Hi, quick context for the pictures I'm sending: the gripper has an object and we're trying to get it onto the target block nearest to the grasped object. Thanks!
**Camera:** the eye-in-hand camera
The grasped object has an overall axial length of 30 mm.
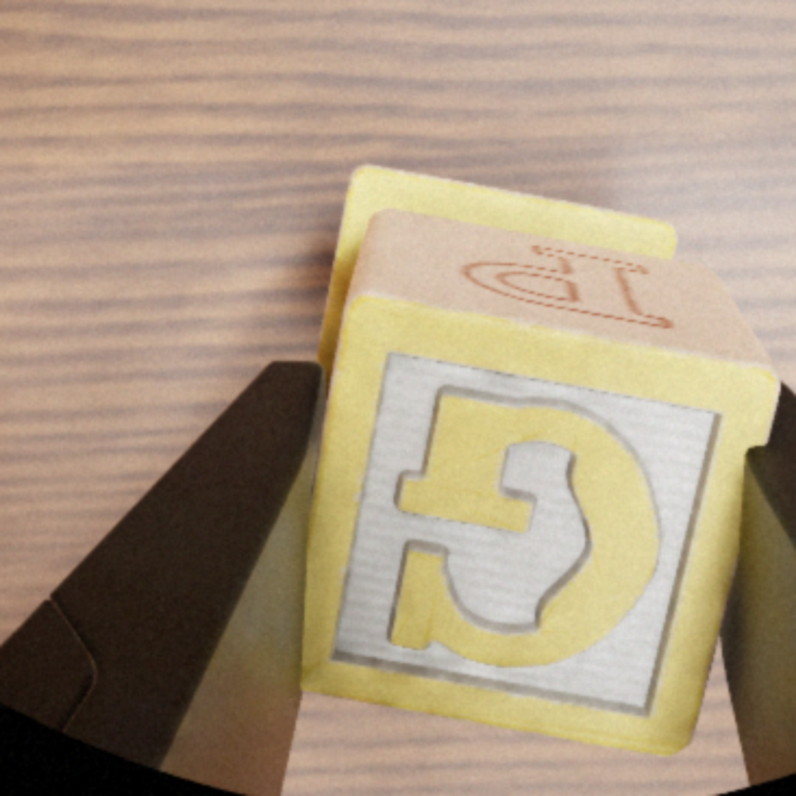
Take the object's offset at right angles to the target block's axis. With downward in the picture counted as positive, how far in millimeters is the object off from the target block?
+4 mm

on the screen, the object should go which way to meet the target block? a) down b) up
b

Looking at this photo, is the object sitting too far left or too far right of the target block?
It's sitting too far right.

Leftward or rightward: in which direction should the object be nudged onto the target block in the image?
Leftward

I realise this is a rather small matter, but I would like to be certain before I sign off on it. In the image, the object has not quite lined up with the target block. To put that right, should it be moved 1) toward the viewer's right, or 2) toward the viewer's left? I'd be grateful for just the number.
2

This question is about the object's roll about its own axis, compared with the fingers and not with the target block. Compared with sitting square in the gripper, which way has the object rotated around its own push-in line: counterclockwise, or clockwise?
It has rotated clockwise, by 9 degrees.

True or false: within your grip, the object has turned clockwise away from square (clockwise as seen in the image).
True

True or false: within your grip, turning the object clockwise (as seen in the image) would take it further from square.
True

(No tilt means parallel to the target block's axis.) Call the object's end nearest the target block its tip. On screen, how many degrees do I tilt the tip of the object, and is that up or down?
12°, down

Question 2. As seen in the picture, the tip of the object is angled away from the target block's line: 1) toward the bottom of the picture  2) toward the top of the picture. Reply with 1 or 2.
2
